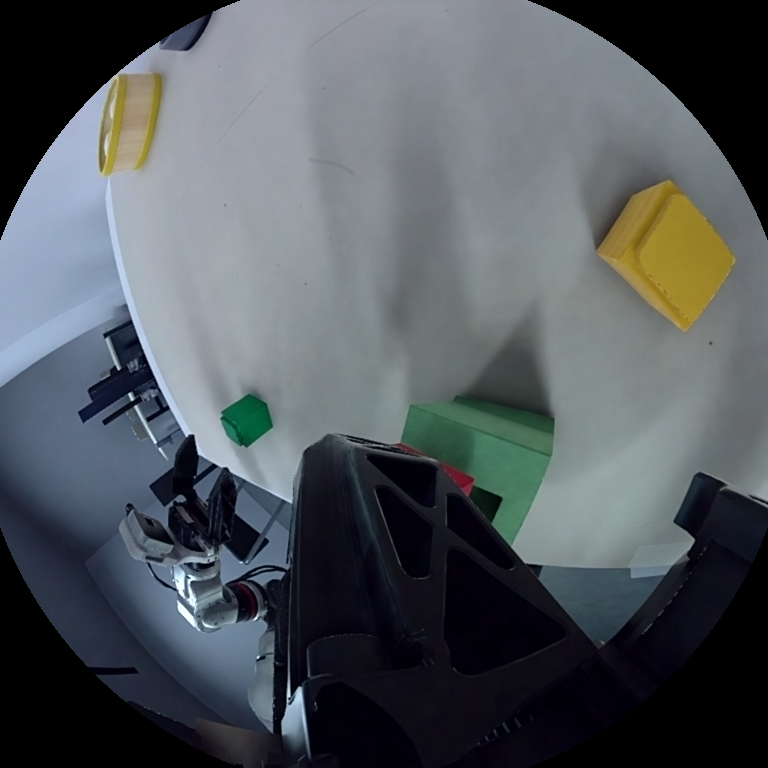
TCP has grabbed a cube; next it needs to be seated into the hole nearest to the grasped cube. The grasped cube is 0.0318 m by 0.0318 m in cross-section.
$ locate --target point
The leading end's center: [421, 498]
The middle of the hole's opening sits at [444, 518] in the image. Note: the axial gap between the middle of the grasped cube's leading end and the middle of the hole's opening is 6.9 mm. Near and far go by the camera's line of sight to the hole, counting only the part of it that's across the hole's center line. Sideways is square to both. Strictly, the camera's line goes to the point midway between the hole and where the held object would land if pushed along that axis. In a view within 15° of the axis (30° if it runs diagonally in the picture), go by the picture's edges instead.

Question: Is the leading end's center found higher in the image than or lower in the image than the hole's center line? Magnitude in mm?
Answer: higher, 11 mm
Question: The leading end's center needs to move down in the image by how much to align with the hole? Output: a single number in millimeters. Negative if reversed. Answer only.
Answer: 11
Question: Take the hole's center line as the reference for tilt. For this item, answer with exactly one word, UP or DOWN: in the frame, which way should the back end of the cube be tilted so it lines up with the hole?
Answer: DOWN
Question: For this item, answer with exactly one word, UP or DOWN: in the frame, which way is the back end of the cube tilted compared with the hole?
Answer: UP
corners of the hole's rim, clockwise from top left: [418, 460], [503, 497], [467, 570], [395, 531]
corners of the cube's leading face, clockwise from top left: [399, 442], [475, 478], [442, 554], [378, 512]
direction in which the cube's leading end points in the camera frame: [0.63, 0.07, 0.77]
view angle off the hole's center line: 33 degrees
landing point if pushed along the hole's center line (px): [429, 493]
